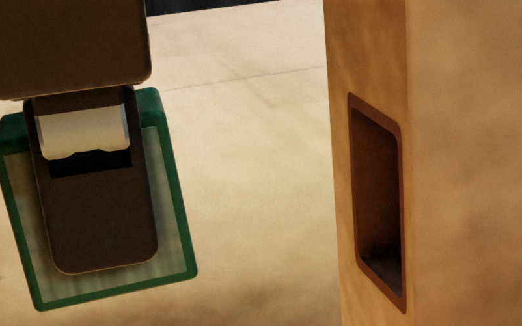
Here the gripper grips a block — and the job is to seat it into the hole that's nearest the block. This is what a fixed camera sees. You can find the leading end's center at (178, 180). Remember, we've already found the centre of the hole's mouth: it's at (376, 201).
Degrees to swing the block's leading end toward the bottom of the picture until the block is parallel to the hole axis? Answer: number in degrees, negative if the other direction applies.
1
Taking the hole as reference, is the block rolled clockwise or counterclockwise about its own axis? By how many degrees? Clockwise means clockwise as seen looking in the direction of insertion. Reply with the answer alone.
Counterclockwise, 3°
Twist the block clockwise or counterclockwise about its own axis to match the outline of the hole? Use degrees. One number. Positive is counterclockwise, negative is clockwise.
-3
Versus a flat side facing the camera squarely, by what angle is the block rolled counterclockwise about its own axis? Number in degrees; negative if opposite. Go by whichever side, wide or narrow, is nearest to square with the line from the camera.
-18
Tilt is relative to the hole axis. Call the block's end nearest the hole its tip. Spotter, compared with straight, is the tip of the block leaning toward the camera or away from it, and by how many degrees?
Toward the camera, 9°
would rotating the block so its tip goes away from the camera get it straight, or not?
yes
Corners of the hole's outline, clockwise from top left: (350, 105), (397, 137), (402, 301), (358, 256)
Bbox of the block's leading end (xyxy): [157, 84, 200, 280]
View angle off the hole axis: 69°
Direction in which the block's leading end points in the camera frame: [0.97, -0.21, 0.14]
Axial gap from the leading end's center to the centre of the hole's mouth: 45.2 mm
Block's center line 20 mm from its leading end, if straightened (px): (88, 196)
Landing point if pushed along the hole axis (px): (364, 146)
